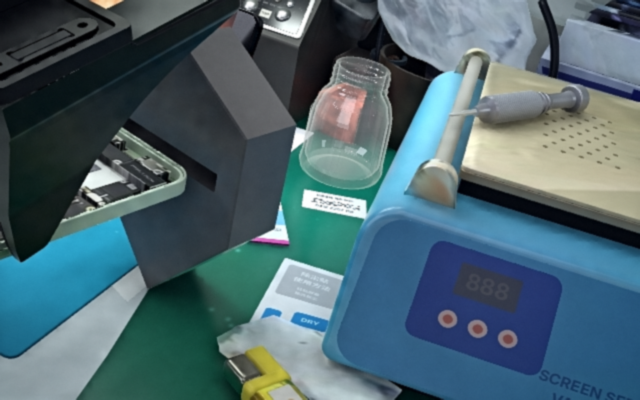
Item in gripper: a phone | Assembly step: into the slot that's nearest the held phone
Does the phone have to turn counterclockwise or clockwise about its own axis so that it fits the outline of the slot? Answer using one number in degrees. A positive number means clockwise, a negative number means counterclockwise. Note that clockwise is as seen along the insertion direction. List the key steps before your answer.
Across its leading end, its midline runs from (144, 156) to (146, 142)
Matched to the slot, that would run from (144, 156) to (145, 142)
So it's rolled about 1° clockwise
So: -1
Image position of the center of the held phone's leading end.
(145, 149)
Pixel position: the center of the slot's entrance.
(163, 149)
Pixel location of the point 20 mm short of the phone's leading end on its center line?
(110, 159)
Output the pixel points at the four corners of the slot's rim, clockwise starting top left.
(116, 109), (217, 174), (214, 192), (115, 127)
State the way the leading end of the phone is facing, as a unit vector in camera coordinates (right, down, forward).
[0.61, -0.27, 0.74]
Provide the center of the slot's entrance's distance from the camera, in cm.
37.5 cm
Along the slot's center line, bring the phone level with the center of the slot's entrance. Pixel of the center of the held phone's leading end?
(162, 144)
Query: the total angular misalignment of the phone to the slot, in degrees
1°
